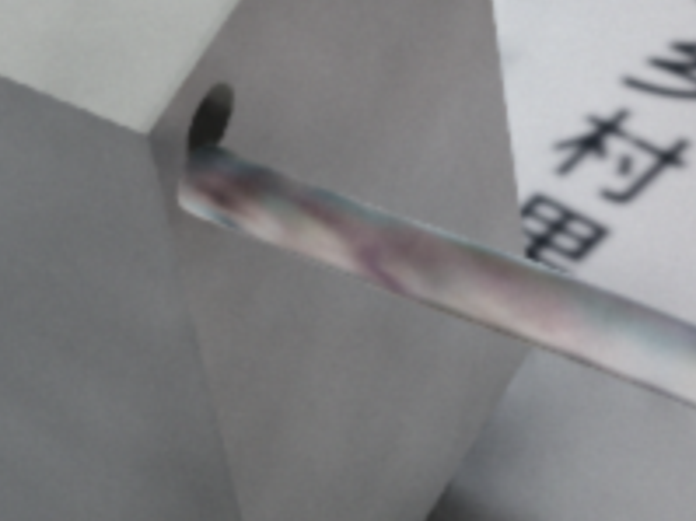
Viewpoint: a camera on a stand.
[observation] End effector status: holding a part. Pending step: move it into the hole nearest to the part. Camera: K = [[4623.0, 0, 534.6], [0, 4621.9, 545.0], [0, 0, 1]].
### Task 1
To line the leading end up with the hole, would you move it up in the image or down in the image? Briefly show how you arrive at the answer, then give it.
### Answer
Leading end at (196, 176), hole at (210, 122)
Gap along the axis ≈ 1.3 mm
Pushed straight in, it lands at (179, 169)
Its miss has a component of 54.9 px down in the image
Scale that way ≈ 15.22 px/mm
Offset = 54.9 / 15.22 = 3.6 mm
Final answer: Up

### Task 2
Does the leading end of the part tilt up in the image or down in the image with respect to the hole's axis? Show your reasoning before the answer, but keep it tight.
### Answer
Leading end at (196, 176)
30 mm back along its center line: (598, 326)
If it were straight, that would be at (599, 343)
The difference has a component of 15.4 px up in the image
At about 15.77 px/mm, that's 15.4 / 15.77 = 1.0 mm
Its rear end leans asin(1.0 / 30) = 2° that way, so its leading end points down in the image
Final answer: Down

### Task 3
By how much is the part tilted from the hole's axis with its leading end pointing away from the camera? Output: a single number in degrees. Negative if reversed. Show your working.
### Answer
Leading end at (196, 176)
30 mm back along its center line: (598, 326)
If it were straight, that would be at (599, 343)
The difference has a component of 7.1 px closer to the camera
At about 4.68 px/mm, that's 7.1 / 4.68 = 1.5 mm
Its rear end leans asin(1.5 / 30) = 3° that way, so its leading end points farther from the camera
Final answer: 3

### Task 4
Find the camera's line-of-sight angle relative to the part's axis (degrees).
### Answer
64°

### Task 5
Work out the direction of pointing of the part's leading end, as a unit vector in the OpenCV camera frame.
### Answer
[-0.87, -0.34, 0.34]

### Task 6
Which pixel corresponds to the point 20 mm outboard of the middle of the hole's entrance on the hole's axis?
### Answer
(475, 231)

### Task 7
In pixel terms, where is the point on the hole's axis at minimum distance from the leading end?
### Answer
(227, 129)
